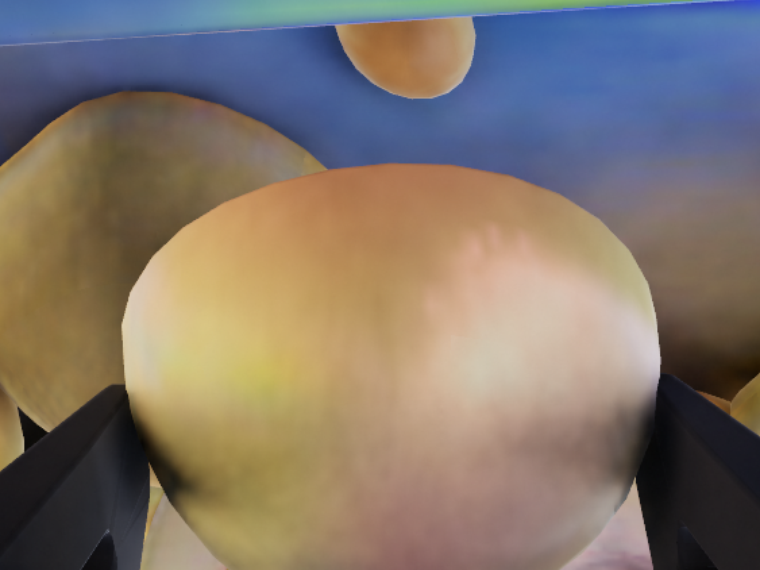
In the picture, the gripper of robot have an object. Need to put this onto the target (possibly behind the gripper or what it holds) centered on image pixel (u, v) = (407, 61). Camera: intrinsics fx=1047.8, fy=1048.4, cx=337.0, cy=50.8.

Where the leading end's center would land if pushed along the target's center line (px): (378, 111)
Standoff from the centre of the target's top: 40.0 mm
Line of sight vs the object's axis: 55°
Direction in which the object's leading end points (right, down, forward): [0.00, -0.63, 0.77]
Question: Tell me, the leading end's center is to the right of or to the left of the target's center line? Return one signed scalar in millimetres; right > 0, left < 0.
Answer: -4.3
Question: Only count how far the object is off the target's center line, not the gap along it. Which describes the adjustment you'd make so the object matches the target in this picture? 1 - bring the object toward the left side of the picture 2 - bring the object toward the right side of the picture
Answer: 2
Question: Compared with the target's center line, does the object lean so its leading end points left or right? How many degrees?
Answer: 0°
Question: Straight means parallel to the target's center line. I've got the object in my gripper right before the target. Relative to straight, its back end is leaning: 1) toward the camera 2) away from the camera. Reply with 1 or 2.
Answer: 2
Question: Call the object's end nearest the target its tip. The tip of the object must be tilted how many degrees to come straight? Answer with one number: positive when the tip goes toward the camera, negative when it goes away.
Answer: -4°
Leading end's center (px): (390, 346)
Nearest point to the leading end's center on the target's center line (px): (428, 291)
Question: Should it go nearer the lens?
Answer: Yes
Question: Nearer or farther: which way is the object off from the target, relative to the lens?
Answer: Farther
